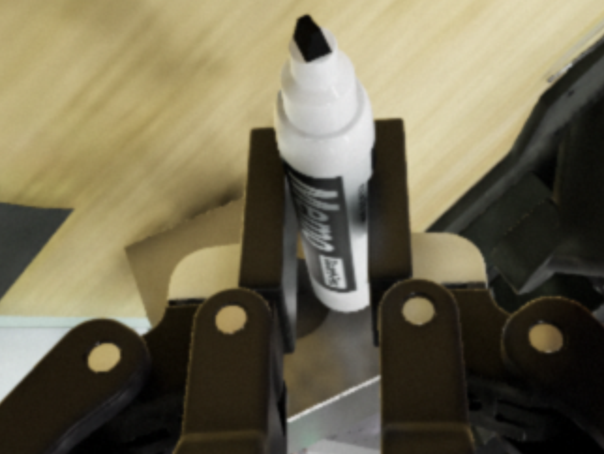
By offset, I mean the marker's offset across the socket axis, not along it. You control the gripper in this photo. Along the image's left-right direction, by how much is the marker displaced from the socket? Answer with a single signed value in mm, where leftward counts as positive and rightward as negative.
-15.8 mm
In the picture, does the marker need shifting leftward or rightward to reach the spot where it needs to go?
It needs shifting leftward.
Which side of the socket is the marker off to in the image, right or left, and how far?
Right, 15.8 mm
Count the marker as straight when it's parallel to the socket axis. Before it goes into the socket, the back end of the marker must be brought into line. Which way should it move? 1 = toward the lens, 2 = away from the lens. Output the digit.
2
